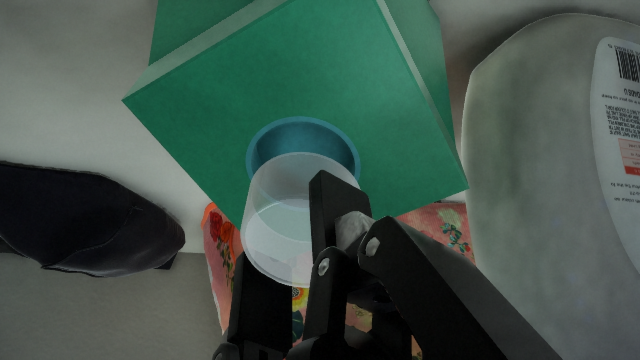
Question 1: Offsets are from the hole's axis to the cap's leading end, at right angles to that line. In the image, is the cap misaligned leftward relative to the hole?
No
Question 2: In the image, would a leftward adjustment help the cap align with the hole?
Yes
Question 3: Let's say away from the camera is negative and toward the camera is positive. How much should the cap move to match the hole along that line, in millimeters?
-4.6 mm
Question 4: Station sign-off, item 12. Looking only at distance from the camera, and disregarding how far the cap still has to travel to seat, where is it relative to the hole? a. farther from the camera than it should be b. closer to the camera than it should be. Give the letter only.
b
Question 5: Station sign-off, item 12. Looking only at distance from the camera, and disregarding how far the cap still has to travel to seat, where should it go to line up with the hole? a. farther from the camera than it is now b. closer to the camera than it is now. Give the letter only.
a
